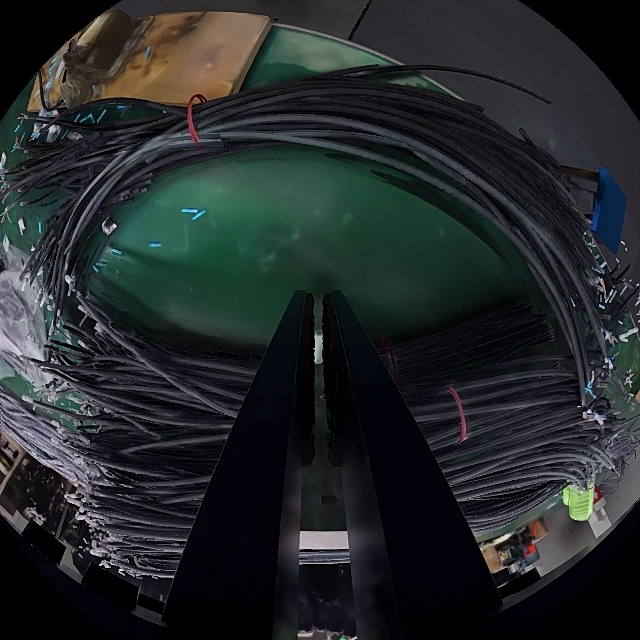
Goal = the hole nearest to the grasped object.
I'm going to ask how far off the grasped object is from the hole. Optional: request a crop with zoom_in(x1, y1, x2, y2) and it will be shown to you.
zoom_in(240, 300, 350, 410)
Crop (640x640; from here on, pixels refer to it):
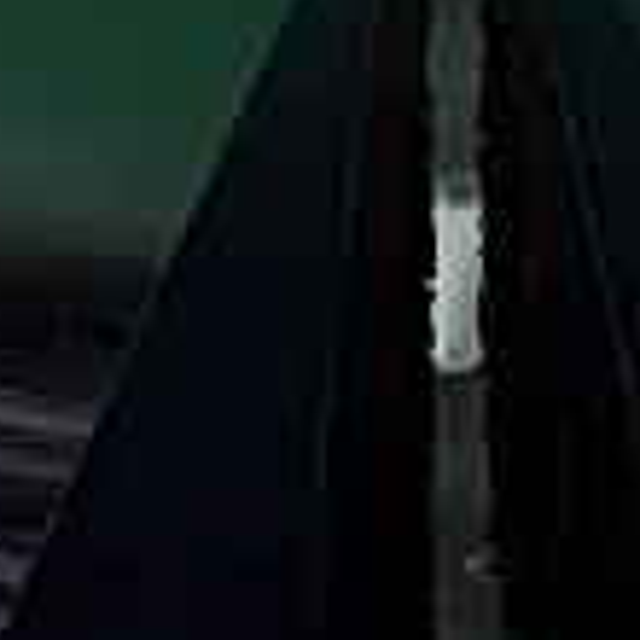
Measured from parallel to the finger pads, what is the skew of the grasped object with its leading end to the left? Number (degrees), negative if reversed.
1
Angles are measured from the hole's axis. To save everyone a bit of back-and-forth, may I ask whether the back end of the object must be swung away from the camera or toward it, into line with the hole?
Toward
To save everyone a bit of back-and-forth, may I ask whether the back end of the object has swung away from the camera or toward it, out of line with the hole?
Away
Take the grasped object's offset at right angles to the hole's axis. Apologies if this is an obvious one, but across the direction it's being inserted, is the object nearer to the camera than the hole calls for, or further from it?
further
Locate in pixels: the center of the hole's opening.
(505, 570)
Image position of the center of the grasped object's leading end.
(451, 377)
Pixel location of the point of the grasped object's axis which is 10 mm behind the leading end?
(454, 238)
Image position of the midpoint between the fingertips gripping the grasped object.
(454, 157)
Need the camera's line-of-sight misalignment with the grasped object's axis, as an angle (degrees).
59
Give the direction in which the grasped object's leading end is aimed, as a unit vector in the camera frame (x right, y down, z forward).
[-0.02, 0.93, 0.36]
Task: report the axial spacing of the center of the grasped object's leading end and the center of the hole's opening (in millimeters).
8.7
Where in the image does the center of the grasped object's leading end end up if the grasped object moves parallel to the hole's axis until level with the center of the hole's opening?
(450, 478)
